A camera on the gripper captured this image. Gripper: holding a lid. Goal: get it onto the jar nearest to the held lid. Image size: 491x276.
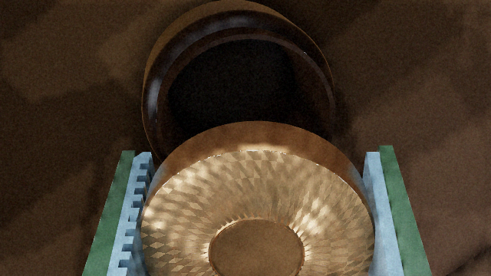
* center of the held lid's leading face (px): [257, 217]
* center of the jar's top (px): [247, 124]
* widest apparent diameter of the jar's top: 182 px
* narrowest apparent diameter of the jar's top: 169 px
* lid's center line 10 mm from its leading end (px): [256, 244]
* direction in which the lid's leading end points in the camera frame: [0.03, -0.51, 0.86]
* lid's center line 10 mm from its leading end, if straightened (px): [264, 237]
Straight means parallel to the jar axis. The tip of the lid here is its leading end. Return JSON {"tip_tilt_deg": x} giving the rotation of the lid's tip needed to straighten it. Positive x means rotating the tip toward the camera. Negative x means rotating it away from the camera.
{"tip_tilt_deg": -7}
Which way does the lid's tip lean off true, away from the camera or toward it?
Toward
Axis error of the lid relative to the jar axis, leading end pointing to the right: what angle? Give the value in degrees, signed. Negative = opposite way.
+13
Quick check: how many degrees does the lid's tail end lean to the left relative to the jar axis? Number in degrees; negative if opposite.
+13
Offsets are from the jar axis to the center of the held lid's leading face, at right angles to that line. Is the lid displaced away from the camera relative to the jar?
Yes
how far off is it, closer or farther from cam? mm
farther, 19 mm
